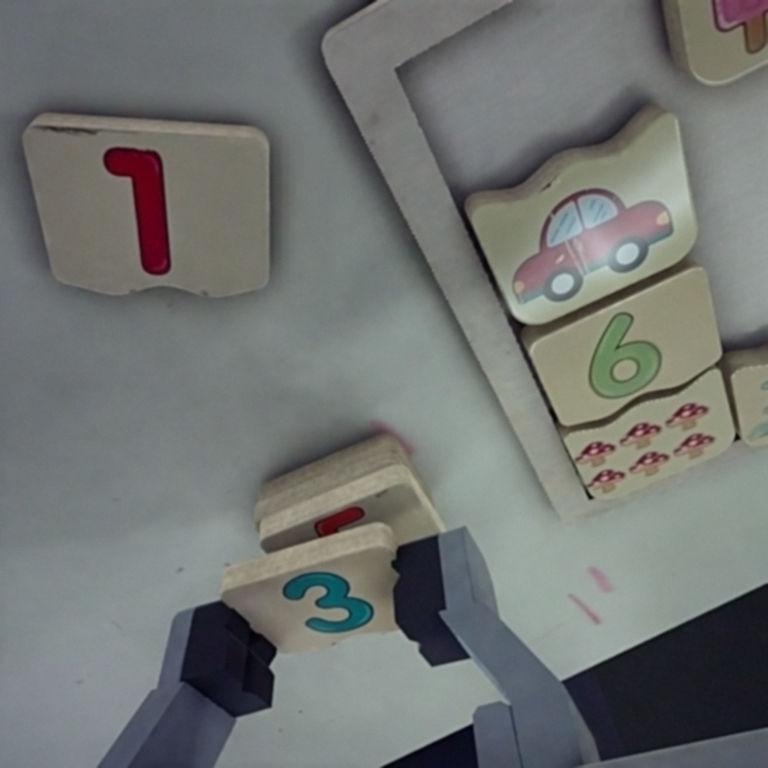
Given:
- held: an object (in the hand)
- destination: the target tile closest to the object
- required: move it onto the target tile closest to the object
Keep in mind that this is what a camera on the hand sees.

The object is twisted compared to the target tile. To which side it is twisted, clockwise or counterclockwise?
Clockwise

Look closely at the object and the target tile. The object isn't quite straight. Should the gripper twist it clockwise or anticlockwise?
anticlockwise

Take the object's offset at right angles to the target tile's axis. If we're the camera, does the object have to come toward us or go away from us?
away from us

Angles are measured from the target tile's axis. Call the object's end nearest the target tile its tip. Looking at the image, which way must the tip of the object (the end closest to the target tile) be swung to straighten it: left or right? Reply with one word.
left

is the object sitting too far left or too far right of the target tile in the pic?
too far left
